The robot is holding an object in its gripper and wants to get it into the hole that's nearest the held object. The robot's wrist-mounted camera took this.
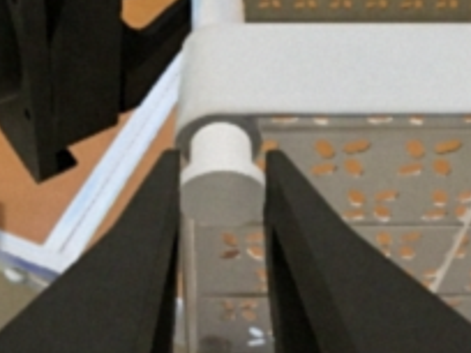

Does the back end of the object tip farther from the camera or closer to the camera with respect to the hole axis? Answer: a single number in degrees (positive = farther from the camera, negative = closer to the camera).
-1
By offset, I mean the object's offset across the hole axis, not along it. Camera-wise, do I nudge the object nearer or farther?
farther
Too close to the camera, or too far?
Too close.
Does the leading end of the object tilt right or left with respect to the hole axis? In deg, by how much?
0°
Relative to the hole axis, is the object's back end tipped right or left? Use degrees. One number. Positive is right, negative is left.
0
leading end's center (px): x=220, y=141
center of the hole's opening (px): x=220, y=145
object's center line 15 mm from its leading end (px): x=222, y=197
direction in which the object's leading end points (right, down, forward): [0.00, -0.65, 0.76]
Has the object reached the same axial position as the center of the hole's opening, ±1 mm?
yes
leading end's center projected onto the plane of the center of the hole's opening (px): x=220, y=139
